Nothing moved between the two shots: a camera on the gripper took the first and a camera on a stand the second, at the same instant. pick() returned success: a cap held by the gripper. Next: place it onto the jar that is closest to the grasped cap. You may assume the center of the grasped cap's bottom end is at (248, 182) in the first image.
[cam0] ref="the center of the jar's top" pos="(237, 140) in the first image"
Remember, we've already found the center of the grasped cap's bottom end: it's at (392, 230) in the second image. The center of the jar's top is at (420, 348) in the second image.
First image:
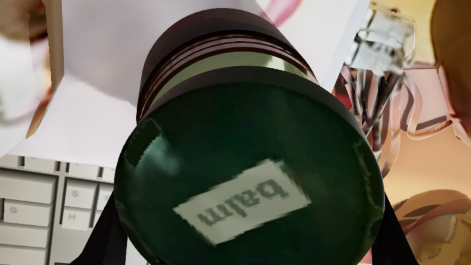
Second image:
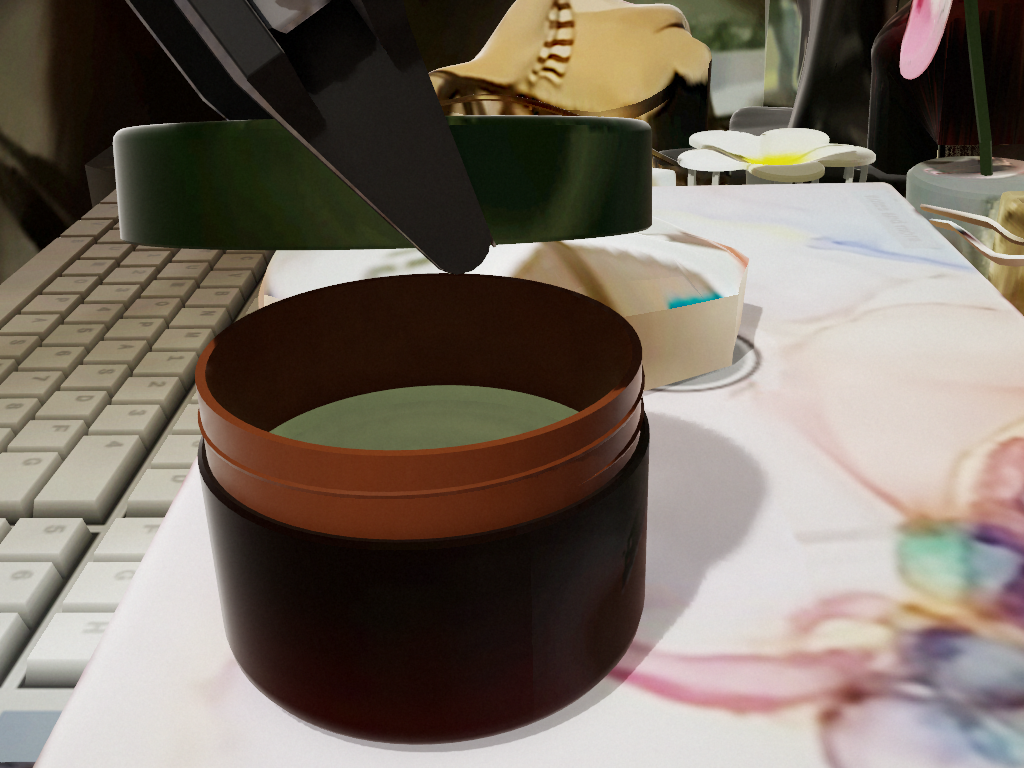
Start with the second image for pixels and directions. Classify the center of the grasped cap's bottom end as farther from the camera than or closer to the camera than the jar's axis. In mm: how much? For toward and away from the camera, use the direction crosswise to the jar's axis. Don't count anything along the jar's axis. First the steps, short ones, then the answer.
The second image: leading end at (392, 230), jar at (420, 348)
The first image: leading end at (248, 182), jar at (237, 140)
Let g be the gap along the axis, d the offset away from the second image's camera, and s the offset to the right in the second image
s ≈ -3.3 mm
In the second image it looks 18.8 mm out along the axis: 0.92 g + 0.4 d = 18.8
In the first image it looks -0.5 mm across the axis (right is positive): -0.91 d + 0.4 s = -0.5
Solving: g = 20.8 mm, d = -0.9 mm
Answer: closer, 0.9 mm

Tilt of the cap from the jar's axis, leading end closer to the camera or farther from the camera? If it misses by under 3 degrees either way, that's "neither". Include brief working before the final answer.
If it were straight, the cap would be seen about 72° from end-on
It's seen about 87° from end-on
Its rear end leans 87 - 72 = 15° farther from the camera, so its leading end points closer to the camera
Answer: closer

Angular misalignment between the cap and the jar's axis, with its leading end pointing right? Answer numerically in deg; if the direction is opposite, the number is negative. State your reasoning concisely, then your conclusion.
Leading end at (392, 230)
10 mm back along its center line: (389, 165)
If it were straight, that would be at (387, 167)
The difference has a component of 2.0 px right
At about 6.52 px/mm, that's 2.0 / 6.52 = 0.3 mm
Its rear end leans asin(0.3 / 10) = 2° that way, so its leading end points left
Answer: -2

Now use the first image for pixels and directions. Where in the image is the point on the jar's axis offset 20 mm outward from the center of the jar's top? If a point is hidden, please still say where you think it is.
(246, 172)

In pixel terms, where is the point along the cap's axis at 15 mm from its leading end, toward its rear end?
(245, 211)

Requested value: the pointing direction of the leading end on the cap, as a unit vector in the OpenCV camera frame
[0.09, -0.45, 0.89]

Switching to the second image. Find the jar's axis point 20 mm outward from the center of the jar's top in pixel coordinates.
(413, 233)

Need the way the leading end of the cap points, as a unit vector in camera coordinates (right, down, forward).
[0.02, 0.98, 0.19]

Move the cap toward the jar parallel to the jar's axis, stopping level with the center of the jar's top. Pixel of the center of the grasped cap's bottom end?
(400, 352)

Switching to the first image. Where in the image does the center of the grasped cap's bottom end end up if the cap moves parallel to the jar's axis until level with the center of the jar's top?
(238, 148)
